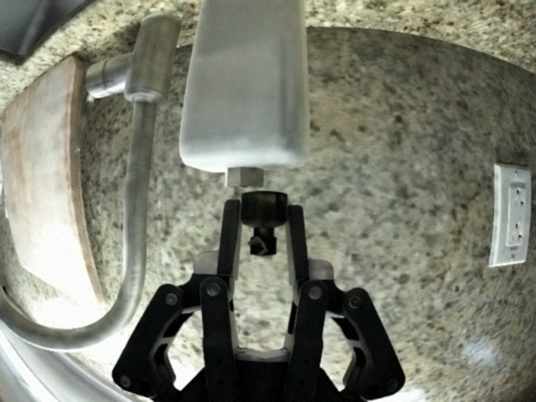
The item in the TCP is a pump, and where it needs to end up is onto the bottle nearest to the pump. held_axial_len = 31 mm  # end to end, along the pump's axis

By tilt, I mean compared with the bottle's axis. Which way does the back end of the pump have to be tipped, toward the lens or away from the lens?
Away from the lens
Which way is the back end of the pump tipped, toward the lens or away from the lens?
Toward the lens
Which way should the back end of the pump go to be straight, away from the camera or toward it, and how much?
Away from the camera, 7 degrees.
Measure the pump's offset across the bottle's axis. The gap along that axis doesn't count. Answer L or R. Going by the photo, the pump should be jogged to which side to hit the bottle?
L
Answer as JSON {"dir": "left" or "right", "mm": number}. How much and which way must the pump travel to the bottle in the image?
{"dir": "left", "mm": 11}
